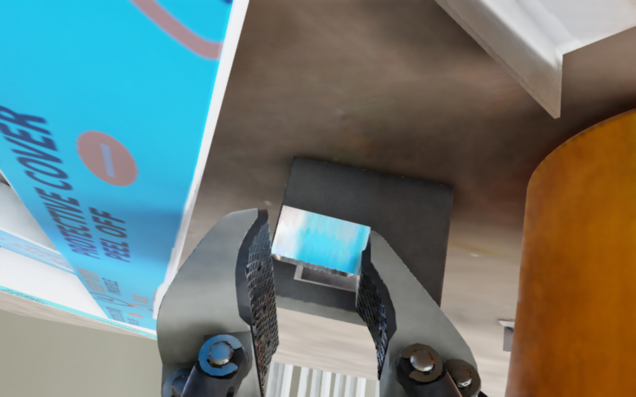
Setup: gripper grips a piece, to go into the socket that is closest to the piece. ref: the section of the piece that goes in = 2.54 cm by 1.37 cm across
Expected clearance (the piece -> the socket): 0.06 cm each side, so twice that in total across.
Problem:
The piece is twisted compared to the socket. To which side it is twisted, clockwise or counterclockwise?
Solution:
Clockwise
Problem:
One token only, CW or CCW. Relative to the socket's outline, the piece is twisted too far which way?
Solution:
CW
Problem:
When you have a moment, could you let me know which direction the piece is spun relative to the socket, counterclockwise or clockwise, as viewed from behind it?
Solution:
Clockwise
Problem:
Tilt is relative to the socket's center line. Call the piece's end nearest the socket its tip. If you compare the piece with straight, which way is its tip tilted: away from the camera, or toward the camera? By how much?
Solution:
Away from the camera, 12 degrees
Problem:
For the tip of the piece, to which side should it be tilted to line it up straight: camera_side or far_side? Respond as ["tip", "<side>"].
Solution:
["tip", "camera_side"]
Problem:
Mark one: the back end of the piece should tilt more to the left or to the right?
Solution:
left
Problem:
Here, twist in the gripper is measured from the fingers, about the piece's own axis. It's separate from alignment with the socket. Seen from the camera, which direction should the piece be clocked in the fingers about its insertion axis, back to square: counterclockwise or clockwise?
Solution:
counterclockwise
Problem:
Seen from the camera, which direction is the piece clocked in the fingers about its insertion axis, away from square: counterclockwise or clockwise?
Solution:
clockwise
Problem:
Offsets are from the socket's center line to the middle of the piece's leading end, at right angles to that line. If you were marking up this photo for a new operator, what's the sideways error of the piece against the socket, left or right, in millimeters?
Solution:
Left, 7 mm
